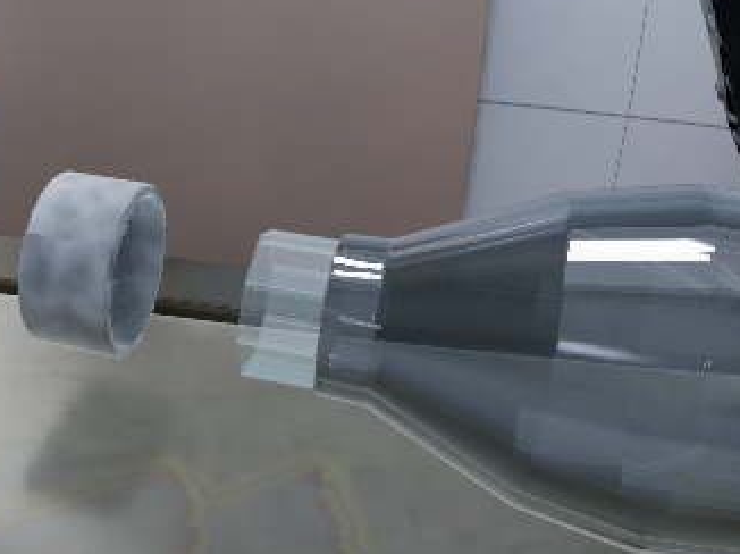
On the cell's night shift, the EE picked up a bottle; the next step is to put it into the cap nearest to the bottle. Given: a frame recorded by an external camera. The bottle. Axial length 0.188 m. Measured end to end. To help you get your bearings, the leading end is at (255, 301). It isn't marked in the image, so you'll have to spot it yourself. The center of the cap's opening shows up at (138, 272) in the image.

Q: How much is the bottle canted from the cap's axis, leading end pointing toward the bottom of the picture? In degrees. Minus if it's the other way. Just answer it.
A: 0
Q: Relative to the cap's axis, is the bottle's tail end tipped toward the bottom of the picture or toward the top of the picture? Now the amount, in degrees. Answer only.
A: 0°
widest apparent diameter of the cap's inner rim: 154 px
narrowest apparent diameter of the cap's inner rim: 46 px
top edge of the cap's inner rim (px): (152, 196)
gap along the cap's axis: 20.3 mm
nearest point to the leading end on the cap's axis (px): (259, 294)
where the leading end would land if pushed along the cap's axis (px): (134, 278)
